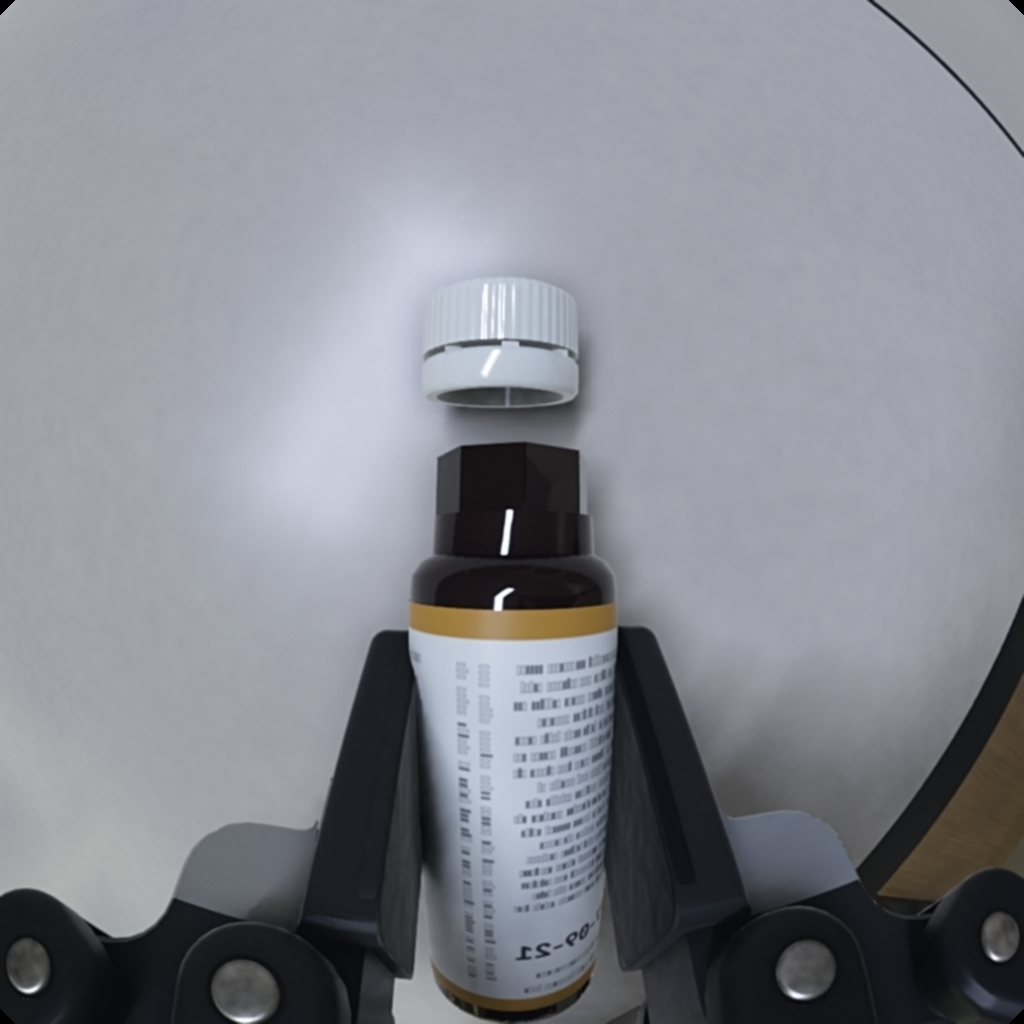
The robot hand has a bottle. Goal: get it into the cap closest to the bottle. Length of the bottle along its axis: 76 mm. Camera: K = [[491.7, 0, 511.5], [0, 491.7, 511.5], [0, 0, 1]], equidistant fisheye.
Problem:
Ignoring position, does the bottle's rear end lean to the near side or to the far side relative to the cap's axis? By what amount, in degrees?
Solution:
near side, 10°
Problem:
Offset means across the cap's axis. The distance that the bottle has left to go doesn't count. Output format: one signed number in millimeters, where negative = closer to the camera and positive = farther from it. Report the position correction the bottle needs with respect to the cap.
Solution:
13
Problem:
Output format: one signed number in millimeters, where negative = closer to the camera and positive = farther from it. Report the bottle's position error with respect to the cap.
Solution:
-13
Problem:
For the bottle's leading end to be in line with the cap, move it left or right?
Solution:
left
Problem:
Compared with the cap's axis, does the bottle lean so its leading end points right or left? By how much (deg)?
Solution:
0°
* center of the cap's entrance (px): [500, 397]
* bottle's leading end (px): [513, 459]
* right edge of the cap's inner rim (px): [564, 398]
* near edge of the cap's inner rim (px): [499, 386]
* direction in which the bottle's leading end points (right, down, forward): [0.00, -1.00, 0.10]
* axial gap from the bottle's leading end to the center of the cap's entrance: 9 mm
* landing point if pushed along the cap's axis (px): [513, 381]
